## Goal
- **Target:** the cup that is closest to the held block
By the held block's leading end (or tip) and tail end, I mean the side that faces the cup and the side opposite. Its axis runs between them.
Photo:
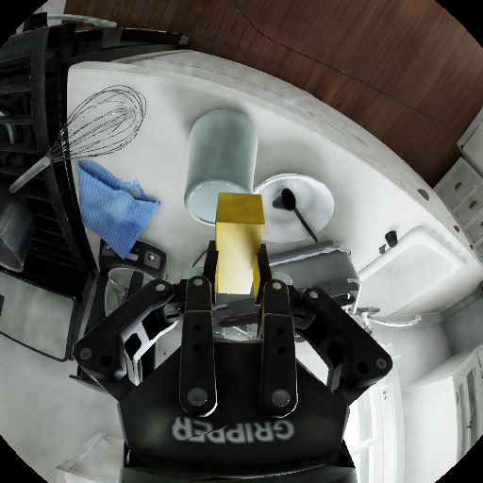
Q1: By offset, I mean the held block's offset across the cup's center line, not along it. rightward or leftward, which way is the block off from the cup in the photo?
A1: rightward
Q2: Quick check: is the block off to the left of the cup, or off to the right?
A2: It's off to the right.
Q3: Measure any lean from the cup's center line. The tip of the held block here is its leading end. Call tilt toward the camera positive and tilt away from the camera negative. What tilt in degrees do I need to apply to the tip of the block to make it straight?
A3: +3°
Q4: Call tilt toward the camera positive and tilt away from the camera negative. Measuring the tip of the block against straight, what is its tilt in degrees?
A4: -3°
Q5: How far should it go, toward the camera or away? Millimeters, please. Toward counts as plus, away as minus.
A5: +3 mm
